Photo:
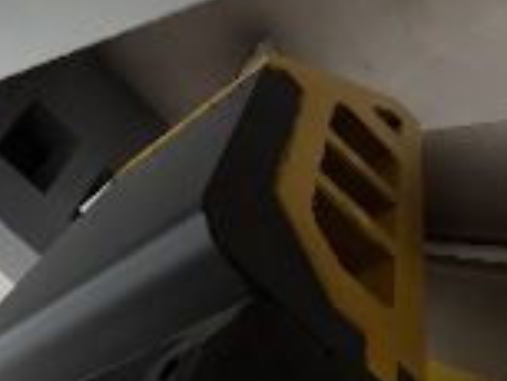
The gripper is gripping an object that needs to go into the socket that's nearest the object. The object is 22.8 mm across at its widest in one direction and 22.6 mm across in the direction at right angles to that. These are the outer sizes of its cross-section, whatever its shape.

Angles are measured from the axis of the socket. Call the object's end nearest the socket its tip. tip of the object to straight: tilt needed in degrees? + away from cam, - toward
-20°
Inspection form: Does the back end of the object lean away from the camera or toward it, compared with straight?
The back end leans 20° toward the camera.
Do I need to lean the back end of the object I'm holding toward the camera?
No.
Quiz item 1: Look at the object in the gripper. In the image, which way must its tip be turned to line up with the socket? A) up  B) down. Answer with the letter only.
B
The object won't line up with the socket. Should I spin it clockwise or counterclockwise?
Spin it 10° counterclockwise.
